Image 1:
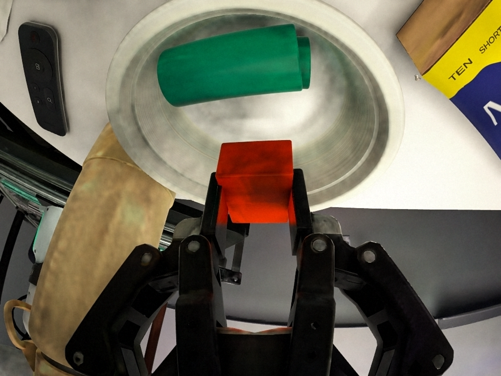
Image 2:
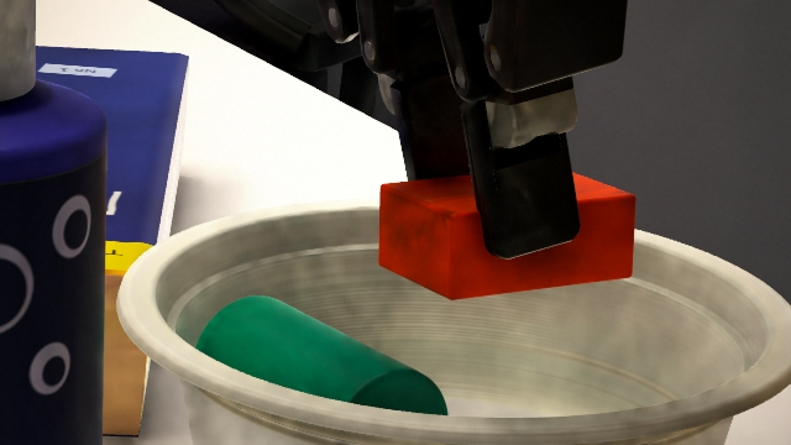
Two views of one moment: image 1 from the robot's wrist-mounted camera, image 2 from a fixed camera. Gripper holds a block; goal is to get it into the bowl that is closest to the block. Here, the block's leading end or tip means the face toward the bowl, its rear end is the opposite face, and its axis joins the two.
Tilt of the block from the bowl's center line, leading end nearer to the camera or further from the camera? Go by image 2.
Nearer
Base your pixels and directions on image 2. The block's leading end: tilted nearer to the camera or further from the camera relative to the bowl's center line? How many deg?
3 degrees nearer
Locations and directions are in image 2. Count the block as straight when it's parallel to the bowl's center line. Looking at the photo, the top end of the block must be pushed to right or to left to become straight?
right
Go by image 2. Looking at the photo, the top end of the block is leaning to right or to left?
left
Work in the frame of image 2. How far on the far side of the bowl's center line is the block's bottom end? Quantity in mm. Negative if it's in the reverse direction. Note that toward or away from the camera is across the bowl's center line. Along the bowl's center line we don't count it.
12
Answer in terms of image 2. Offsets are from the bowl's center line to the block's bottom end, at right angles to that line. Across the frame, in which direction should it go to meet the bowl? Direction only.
left
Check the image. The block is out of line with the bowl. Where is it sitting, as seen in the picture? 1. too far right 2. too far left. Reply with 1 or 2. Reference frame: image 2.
1
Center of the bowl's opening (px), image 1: (246, 148)
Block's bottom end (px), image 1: (259, 171)
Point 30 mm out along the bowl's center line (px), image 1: (237, 200)
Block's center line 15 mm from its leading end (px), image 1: (257, 195)
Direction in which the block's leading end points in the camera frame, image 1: [0.06, -0.84, 0.53]
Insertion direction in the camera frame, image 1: [0.13, -0.84, 0.52]
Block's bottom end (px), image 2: (504, 272)
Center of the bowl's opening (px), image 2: (461, 300)
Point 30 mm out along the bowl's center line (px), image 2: (470, 174)
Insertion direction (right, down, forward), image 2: [-0.05, 0.95, 0.30]
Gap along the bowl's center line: 3 mm
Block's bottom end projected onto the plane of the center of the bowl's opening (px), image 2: (503, 286)
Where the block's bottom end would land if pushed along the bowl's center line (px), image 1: (259, 166)
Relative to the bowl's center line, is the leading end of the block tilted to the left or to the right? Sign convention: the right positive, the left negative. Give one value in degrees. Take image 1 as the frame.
-4
